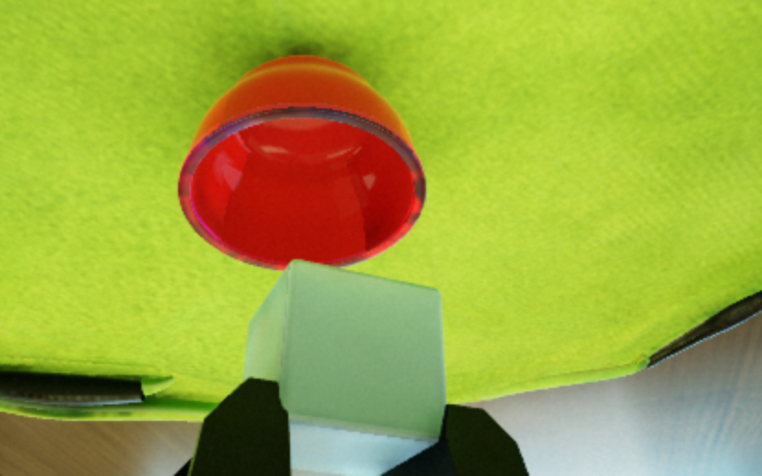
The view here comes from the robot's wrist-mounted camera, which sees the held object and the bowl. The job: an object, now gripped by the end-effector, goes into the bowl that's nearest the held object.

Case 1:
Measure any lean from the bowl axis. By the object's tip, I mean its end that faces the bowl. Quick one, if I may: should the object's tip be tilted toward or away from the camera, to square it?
Away

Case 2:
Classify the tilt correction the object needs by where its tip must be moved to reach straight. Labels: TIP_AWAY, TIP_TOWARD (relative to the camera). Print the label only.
TIP_AWAY

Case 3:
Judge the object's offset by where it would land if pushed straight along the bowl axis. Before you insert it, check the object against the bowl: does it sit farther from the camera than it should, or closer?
Closer

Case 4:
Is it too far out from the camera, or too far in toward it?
Too far in toward the camera, 7.4 mm.

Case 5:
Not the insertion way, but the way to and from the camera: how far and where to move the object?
7.4 mm farther from the camera

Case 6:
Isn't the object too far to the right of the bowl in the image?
Yes

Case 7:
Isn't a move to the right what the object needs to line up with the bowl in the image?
No

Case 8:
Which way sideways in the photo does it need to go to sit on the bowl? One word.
left

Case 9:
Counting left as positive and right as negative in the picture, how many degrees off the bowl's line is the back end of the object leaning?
3.4°

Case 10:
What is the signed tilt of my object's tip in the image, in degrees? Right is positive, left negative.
3.4°
